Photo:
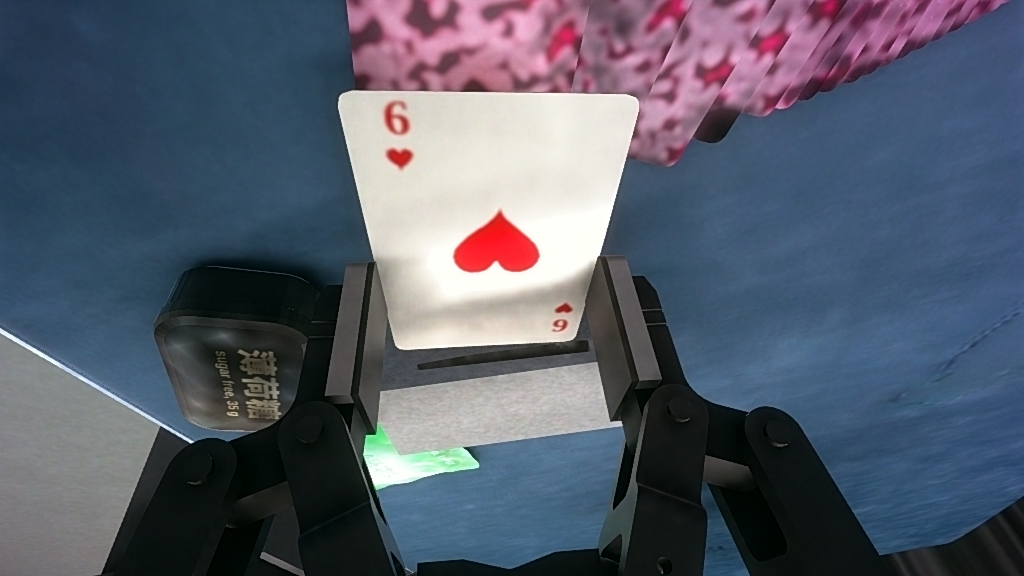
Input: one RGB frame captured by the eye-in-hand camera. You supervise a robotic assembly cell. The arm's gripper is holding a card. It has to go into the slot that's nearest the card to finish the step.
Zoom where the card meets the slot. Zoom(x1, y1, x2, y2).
zoom(230, 0, 800, 570)
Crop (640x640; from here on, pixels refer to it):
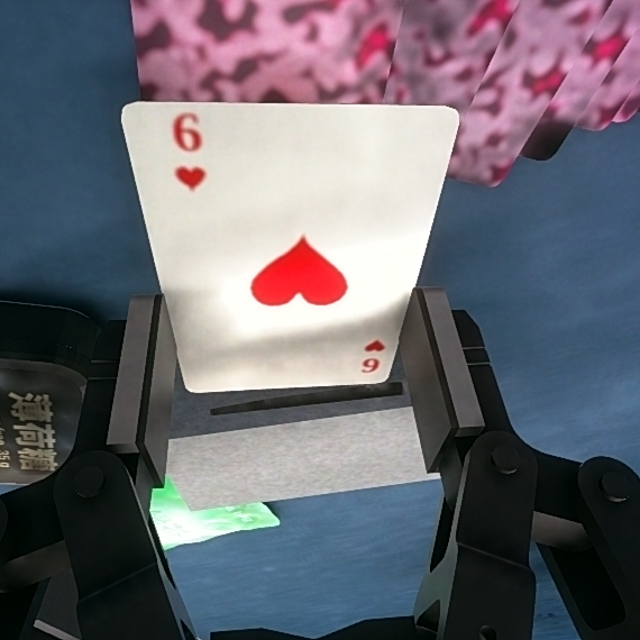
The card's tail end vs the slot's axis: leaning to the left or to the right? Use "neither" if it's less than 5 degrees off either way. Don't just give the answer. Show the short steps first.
Leading end at [288, 387]
50 mm back along its center line: [291, 262]
If it were straight, that would be at [254, 253]
The difference has a component of 33.3 px to the right
At about 4.66 px/mm, that's 33.3 / 4.66 = 7.1 mm
Its tail end leans asin(7.1 / 50) = 8° that way, so its leading end points to the left
Final answer: right
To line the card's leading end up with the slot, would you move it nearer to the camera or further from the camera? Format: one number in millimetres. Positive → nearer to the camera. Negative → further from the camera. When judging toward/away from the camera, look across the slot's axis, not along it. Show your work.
Leading end at [288, 387], slot at [306, 398]
Gap along the axis ≈ 15.9 mm
Pushed straight in, it lands at [296, 418]
Its miss has a component of 16.6 px nearer to the camera
Scale that way ≈ 2.72 px/mm
Offset = 16.6 / 2.72 = 6.1 mm
Final answer: -6.1
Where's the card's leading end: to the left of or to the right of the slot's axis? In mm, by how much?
left, 4.3 mm
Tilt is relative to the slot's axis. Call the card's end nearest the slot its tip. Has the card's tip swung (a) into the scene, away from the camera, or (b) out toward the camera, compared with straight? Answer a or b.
a
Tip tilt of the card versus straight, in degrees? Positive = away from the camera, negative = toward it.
+5°
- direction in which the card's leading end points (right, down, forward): [-0.05, 0.63, 0.78]
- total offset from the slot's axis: 7.5 mm
